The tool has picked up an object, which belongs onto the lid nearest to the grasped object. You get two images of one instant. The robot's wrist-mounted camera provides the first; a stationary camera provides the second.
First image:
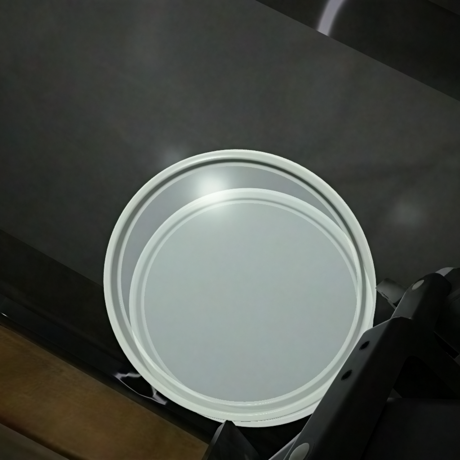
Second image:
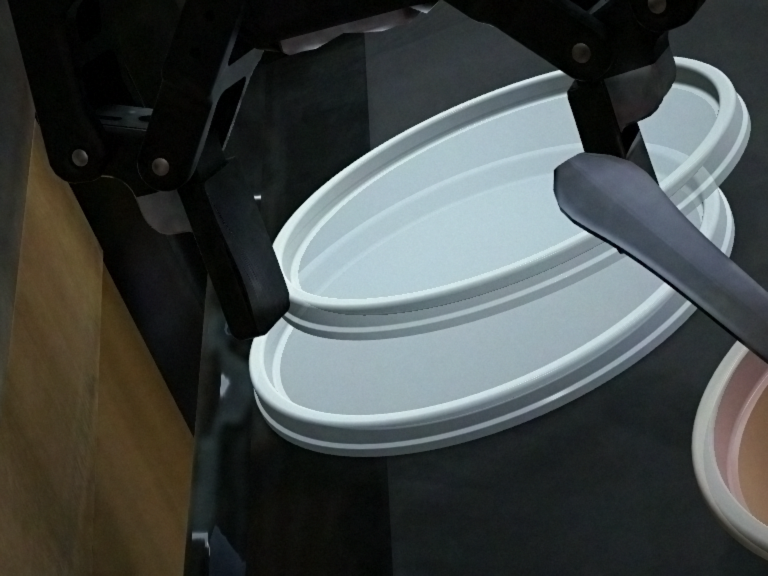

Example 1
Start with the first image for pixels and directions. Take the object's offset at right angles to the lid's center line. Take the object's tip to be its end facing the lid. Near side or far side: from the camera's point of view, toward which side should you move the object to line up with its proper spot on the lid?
Far side
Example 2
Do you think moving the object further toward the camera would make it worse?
Yes
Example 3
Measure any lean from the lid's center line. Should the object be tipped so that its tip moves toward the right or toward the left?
Its tip should move toward the left.
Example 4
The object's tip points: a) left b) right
b
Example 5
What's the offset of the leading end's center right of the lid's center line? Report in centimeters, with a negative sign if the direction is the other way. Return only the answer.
-0.92
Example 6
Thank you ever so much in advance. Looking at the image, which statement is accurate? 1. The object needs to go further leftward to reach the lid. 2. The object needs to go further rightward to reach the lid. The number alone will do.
2
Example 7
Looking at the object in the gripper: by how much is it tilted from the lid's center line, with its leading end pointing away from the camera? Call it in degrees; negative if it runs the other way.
1
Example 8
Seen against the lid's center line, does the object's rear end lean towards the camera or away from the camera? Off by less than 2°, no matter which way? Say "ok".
ok
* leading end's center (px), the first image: [232, 285]
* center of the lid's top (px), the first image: [246, 313]
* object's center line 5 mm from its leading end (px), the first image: [231, 288]
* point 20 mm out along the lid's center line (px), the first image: [243, 330]
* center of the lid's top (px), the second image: [478, 272]
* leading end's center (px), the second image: [508, 203]
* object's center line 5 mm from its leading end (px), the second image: [500, 185]
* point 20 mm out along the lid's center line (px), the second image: [447, 201]
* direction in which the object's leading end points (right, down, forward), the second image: [0.38, 0.85, 0.37]
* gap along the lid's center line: 0.83 cm
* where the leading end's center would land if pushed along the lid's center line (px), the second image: [520, 232]
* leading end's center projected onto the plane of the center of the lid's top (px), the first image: [234, 280]
